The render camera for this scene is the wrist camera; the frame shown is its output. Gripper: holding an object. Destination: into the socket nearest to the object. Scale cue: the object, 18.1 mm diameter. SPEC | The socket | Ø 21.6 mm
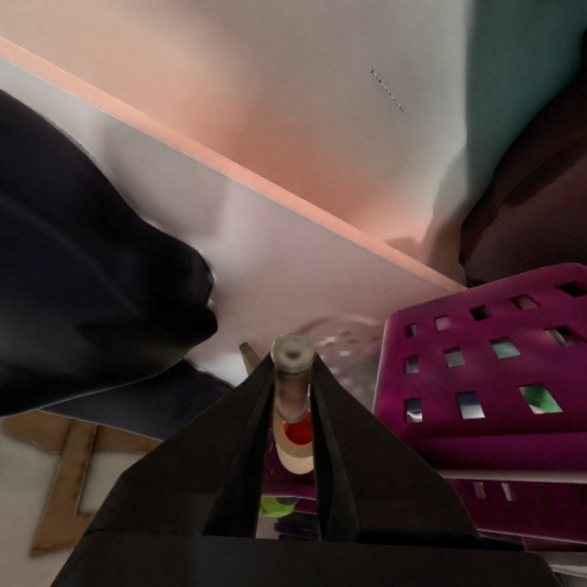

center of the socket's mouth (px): (300, 424)
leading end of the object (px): (292, 405)
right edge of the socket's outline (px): (318, 424)
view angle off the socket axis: 16°
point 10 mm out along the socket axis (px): (301, 419)
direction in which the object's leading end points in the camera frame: [-0.01, 0.76, 0.65]
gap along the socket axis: 23.4 mm
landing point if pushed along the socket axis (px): (292, 419)
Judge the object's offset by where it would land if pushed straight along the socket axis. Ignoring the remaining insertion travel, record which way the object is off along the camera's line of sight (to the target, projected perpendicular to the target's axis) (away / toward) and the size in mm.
Away, 2.5 mm
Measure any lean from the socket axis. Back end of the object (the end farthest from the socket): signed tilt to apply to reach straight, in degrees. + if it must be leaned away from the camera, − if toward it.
-3°
